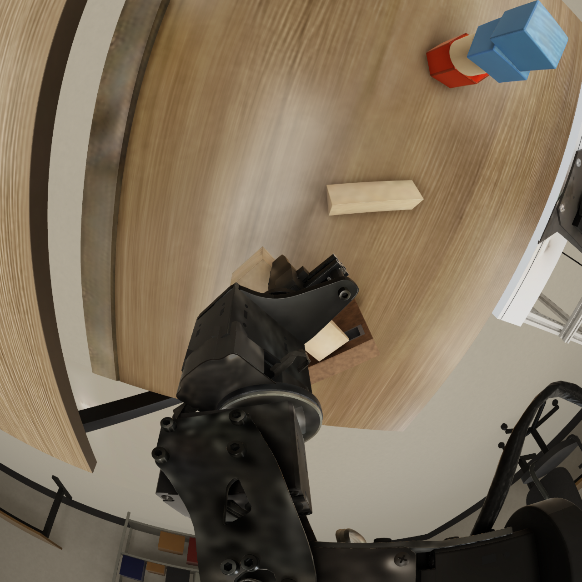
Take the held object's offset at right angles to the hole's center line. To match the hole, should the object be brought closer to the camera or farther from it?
Farther
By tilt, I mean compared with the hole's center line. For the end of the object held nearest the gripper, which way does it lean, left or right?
left
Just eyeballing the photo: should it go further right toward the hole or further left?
It should go further right.
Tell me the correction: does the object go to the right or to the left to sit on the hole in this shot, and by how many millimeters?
To the right, 7.9 millimeters
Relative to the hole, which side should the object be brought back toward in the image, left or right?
Right
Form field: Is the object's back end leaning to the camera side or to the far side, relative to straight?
The back end leans 3° to the far side.
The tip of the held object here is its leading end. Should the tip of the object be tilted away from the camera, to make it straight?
Yes
